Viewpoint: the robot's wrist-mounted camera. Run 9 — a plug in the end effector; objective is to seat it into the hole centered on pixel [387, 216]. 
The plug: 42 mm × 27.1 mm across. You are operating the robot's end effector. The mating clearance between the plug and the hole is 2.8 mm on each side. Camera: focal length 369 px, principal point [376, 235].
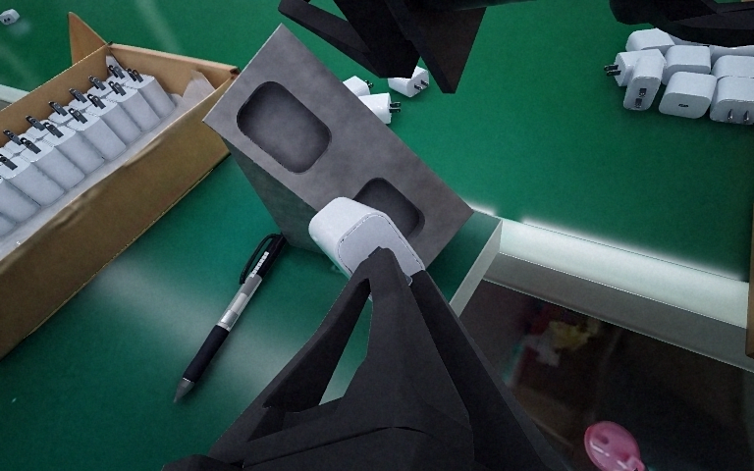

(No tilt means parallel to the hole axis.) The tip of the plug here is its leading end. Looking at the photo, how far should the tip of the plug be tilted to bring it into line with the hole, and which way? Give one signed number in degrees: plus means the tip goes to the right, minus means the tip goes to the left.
9°
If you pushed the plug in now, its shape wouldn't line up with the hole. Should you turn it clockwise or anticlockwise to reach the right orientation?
Turn it anticlockwise.
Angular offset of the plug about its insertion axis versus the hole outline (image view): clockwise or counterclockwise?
clockwise
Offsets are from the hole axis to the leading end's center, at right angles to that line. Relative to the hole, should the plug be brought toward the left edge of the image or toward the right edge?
It should be brought toward the right edge.
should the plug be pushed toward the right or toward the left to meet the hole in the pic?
toward the right
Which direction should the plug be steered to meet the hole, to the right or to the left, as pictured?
It should be steered to the right.
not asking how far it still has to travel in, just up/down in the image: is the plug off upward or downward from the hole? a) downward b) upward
a
